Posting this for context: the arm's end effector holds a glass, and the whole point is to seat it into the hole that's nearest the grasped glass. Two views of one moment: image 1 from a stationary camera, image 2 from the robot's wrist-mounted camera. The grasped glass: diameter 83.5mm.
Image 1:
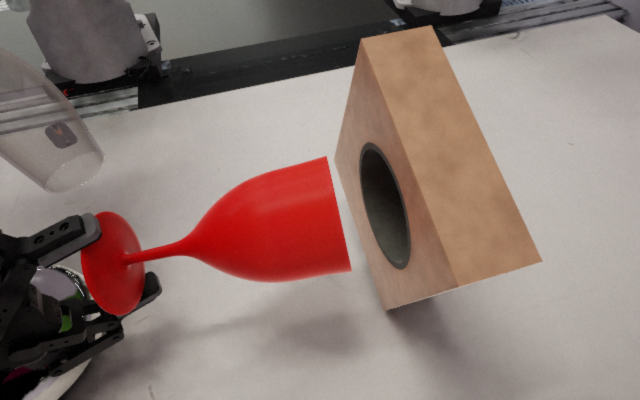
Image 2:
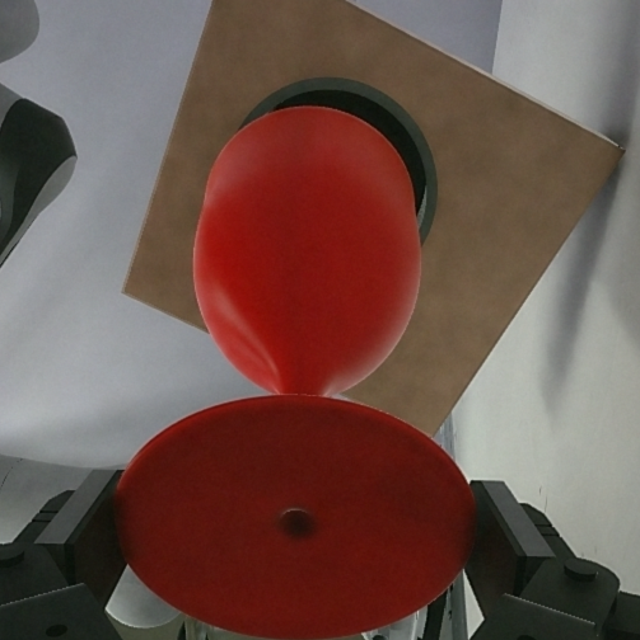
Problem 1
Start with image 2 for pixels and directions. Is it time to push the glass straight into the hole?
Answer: Not yet. Tilt the glass's back end 6.9° to the left and 8.7° toward the top of the picture, pivoting on its leading end. Shift the glass 4 mm to the right. Then guide it straight in.

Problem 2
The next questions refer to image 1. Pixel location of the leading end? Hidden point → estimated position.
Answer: [339, 213]

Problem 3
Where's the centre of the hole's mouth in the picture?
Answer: [381, 206]

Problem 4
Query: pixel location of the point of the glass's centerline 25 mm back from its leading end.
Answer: [305, 220]

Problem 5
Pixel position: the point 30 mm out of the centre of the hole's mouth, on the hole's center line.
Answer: [342, 216]

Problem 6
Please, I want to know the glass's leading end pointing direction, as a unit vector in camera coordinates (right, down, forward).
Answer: [0.98, -0.22, -0.04]

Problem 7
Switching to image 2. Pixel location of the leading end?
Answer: [309, 215]

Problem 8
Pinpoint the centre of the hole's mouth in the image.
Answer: [328, 195]

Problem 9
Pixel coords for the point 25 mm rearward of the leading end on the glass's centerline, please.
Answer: [308, 242]

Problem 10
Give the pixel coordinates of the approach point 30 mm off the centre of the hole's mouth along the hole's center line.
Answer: [319, 213]

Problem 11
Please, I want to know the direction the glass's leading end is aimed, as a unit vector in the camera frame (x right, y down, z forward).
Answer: [0.00, -0.63, 0.78]

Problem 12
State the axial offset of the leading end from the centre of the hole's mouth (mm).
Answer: 32

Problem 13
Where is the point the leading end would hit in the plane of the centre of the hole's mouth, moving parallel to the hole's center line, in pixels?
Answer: [320, 196]

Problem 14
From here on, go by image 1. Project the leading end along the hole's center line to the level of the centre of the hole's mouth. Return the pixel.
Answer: [381, 202]

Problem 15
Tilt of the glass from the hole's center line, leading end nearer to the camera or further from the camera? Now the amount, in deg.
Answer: 10.9° nearer

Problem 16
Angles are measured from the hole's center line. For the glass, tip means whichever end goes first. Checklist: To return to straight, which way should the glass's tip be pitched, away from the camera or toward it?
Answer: The tip should be pitched 10.9° away from the camera.
